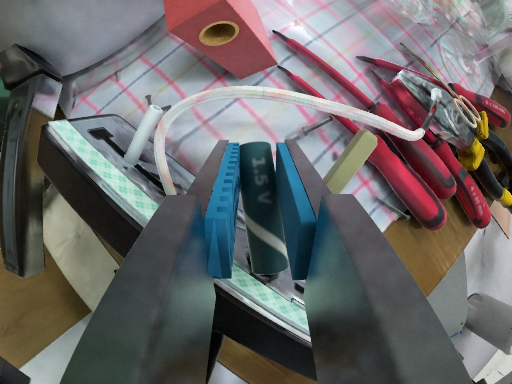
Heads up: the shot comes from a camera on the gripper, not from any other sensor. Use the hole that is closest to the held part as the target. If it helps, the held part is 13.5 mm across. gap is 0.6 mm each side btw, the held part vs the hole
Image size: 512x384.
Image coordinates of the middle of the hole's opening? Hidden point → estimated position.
x=219, y=34
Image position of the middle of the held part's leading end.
x=252, y=146
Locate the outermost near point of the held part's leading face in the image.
x=251, y=141
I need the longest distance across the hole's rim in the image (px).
34
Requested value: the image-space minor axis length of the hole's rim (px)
19
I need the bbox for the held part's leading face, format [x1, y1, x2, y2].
[234, 140, 270, 151]
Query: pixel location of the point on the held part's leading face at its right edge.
x=270, y=143
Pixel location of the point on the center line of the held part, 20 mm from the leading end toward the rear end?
x=260, y=199
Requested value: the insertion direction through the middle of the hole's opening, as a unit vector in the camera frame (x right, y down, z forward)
[-0.27, -0.96, -0.01]
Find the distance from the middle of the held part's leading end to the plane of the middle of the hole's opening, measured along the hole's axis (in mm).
55
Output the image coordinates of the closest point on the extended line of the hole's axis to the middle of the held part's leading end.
x=251, y=147
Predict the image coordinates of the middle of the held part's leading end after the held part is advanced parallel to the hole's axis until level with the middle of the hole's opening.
x=219, y=31
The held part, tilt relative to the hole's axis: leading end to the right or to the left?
right
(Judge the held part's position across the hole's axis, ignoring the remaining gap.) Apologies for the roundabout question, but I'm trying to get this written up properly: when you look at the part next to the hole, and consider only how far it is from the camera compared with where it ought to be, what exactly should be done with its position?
Move it farther from the camera
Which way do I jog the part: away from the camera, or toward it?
away
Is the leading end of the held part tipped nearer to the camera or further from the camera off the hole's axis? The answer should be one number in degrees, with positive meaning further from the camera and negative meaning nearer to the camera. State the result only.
5
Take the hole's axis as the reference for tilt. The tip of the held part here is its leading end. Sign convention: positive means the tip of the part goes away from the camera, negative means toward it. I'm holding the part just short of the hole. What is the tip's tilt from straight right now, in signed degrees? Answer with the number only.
5
